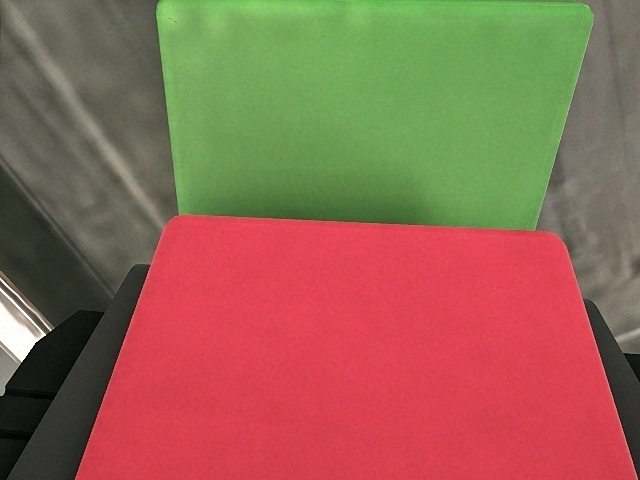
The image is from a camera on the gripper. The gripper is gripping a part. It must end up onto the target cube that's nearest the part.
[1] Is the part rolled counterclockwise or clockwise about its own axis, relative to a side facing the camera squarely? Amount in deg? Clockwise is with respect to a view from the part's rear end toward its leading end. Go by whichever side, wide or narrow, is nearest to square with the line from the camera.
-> 1° clockwise
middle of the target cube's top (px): (368, 205)
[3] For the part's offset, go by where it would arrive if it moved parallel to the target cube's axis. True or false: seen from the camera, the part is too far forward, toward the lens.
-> False
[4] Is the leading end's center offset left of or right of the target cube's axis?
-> left
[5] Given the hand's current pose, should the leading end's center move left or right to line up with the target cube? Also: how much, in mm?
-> 5.7 mm right
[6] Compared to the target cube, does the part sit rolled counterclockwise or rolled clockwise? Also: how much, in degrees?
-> 2° counterclockwise
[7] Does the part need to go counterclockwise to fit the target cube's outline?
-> No
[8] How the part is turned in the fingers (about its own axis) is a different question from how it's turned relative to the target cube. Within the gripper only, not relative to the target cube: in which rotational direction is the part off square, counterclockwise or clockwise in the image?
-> Counterclockwise
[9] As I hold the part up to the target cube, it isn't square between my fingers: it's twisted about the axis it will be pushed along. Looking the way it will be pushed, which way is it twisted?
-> Counterclockwise
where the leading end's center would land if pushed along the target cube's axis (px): (335, 243)
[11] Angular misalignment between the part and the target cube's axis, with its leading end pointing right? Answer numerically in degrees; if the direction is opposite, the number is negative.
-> +13
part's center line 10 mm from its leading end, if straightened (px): (369, 395)
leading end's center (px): (354, 327)
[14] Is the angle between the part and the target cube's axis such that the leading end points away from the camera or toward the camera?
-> toward
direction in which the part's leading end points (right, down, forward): [0.07, -0.73, 0.68]
